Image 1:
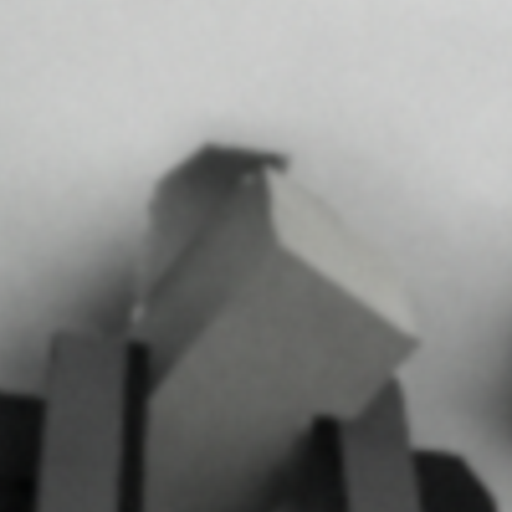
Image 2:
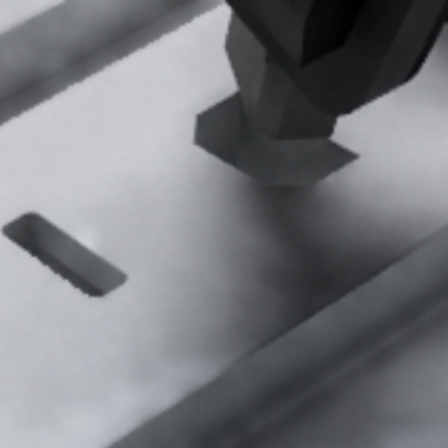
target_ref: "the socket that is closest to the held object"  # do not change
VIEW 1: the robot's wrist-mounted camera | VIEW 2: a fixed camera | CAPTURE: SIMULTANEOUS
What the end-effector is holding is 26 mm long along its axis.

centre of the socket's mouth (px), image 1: (206, 261)
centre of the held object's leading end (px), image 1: (235, 265)
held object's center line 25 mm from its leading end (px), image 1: (254, 401)
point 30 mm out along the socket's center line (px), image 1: (217, 332)
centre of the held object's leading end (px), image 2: (274, 84)
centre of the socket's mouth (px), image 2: (263, 141)
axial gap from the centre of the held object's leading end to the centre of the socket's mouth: 5 mm
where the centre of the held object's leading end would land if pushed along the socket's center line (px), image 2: (272, 130)
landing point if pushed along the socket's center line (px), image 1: (233, 255)

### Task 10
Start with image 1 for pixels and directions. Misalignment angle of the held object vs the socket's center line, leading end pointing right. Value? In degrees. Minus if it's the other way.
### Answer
-1

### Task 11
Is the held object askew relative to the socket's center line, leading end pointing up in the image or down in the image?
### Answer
up

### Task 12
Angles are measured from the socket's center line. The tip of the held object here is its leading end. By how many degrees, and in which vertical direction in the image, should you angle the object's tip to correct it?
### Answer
13° down

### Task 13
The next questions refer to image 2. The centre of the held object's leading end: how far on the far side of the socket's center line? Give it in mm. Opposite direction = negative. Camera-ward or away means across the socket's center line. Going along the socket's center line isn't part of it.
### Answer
2

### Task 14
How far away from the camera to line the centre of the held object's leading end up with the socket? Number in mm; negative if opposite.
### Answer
-2
